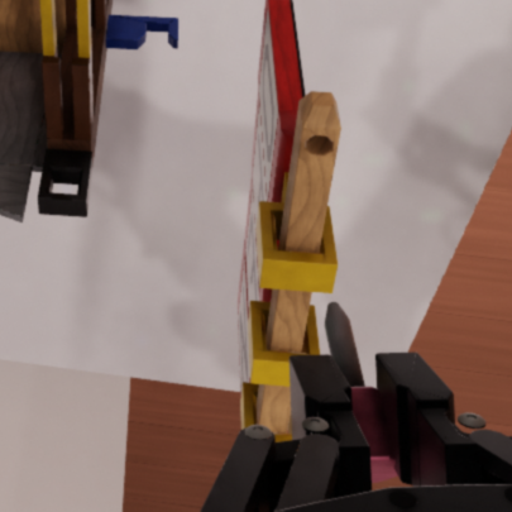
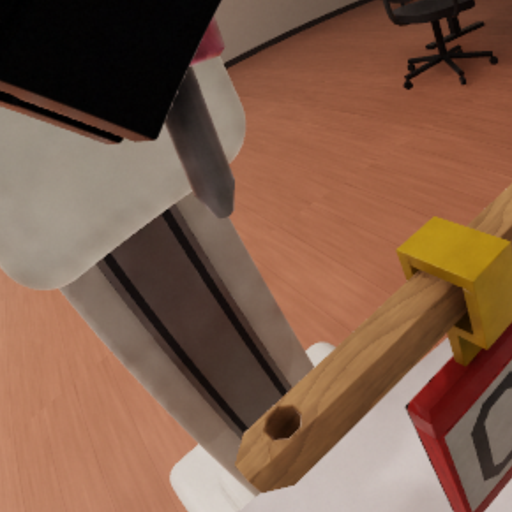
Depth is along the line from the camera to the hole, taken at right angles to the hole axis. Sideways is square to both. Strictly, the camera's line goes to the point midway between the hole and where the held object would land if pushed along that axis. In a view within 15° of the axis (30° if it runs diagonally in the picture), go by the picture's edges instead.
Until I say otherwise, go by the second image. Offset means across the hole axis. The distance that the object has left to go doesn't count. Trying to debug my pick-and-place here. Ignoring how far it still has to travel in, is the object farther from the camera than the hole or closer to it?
Farther
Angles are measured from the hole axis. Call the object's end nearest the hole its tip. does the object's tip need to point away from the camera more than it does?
yes
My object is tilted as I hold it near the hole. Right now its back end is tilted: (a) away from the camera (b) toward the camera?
a
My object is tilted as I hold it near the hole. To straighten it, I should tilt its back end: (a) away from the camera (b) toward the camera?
b
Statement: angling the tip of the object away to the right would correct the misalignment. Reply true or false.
true
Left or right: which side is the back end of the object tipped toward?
Right
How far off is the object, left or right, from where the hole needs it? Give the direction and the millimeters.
9 mm right
